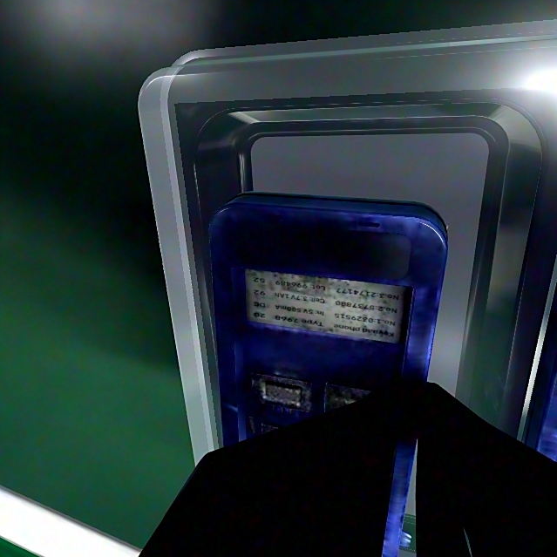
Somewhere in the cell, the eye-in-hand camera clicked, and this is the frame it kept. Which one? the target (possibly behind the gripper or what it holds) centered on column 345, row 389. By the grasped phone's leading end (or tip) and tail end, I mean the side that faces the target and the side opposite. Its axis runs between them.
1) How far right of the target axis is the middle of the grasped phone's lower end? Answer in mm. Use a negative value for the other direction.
-4.0

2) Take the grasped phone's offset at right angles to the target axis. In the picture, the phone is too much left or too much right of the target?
Too much left

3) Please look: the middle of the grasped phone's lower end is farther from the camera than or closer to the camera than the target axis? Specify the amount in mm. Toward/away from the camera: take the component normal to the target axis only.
farther, 6.1 mm

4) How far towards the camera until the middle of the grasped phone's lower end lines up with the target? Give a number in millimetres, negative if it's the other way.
6.1

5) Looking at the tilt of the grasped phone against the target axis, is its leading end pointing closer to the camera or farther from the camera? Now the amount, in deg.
farther, 1°

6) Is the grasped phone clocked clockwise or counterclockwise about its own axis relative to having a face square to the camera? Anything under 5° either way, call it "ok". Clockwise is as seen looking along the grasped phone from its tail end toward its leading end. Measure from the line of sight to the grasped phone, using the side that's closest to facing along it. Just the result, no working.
counterclockwise

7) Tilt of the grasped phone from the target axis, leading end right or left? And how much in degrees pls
left, 1°

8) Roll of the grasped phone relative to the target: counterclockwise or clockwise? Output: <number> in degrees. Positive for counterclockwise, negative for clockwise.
-3

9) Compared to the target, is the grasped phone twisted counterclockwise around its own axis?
no
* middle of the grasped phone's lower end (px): (325, 407)
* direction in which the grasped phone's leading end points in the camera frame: [0.28, -0.38, 0.88]
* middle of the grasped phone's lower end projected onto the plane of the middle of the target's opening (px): (327, 400)
